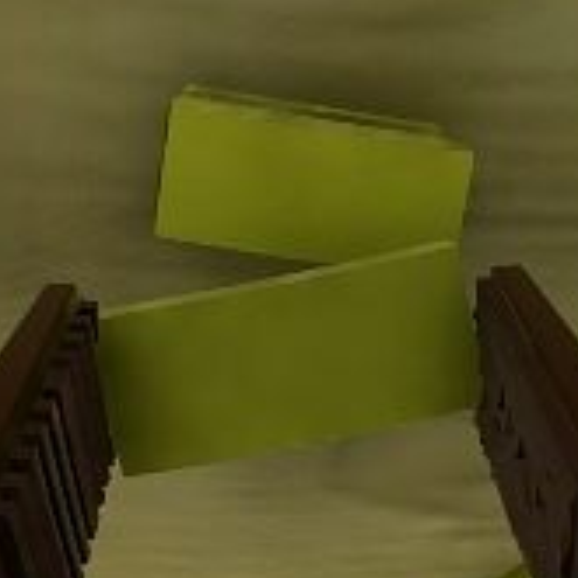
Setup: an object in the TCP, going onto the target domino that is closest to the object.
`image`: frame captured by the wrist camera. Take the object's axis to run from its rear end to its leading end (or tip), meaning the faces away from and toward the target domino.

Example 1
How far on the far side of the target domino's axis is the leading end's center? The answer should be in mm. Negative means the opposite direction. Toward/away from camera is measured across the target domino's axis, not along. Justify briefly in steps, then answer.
Leading end at [286, 355], target domino at [313, 196]
Gap along the axis ≈ 24.4 mm
Pushed straight on, it lands at [290, 293]
Its miss has a component of 97.8 px further from the camera
Scale that way ≈ 6.43 px/mm
Offset = 97.8 / 6.43 = 15.2 mm
So: 15.2
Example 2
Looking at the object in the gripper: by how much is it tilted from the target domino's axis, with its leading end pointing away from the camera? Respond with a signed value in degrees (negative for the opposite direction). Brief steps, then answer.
If it were straight, the object would be seen about 23° from end-on
It's seen about 13° from end-on
Its rear end leans 23 - 13 = 10° nearer to the camera, so its leading end points further from the camera
So: 10
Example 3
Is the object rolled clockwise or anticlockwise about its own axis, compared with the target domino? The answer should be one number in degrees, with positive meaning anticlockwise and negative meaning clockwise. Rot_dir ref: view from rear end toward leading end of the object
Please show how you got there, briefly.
Across its leading end, its midline runs from [113, 386] to [463, 315]
Matched to the target domino, that would run from [108, 323] to [465, 377]
So it's rolled about 21° anticlockwise
So: 21
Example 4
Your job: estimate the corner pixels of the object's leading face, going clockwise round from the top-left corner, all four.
[94, 310], [446, 238], [479, 388], [133, 459]
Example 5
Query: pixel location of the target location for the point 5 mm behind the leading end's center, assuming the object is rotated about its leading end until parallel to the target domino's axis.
[286, 370]
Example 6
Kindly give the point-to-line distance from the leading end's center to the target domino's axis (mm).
15.5
